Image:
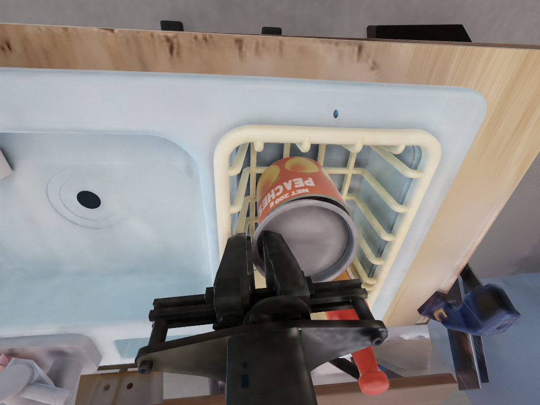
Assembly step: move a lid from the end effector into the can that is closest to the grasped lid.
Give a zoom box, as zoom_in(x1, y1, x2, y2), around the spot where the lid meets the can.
zoom_in(180, 150, 370, 340)
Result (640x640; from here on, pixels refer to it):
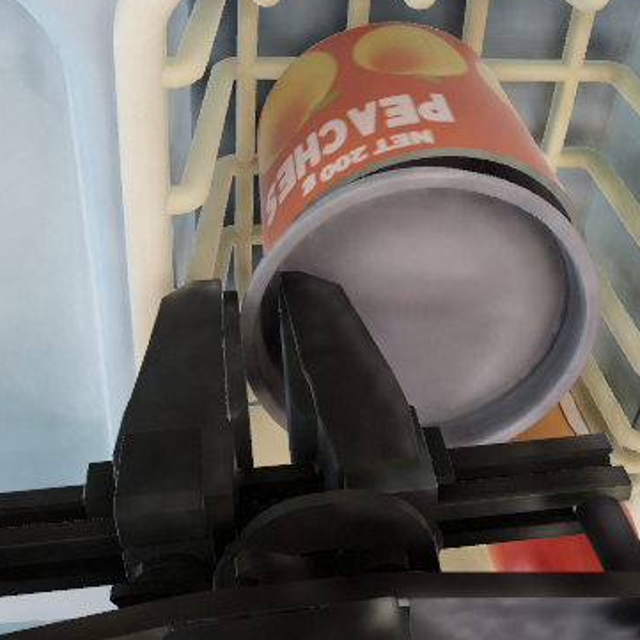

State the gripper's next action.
Tilt the lid's tail end 7° farther from the camera, pivoting on its leading end. Shift the lid 4 mm right and 3 mm farther from the camera. Then slide it straight in.

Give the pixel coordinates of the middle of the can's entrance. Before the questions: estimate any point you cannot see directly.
(427, 284)

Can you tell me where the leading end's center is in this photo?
(412, 306)

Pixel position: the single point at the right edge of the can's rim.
(578, 240)

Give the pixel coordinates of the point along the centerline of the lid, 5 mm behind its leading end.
(417, 322)

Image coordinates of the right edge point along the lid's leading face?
(566, 261)

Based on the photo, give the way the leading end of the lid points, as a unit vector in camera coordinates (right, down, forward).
[-0.07, -0.47, 0.88]

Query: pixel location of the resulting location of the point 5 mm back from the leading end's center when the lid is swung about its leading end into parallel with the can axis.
(418, 324)

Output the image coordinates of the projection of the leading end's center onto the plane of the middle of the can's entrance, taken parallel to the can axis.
(405, 279)
